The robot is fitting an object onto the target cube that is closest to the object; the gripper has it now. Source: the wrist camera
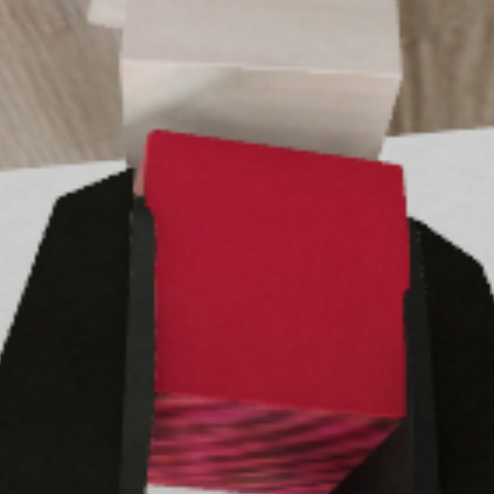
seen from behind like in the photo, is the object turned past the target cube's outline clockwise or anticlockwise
clockwise

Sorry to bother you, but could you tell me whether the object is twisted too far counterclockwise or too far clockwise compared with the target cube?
Clockwise

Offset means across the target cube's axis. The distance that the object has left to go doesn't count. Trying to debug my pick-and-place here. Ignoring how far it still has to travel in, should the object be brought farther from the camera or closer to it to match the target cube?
Closer

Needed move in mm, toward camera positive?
5.9 mm
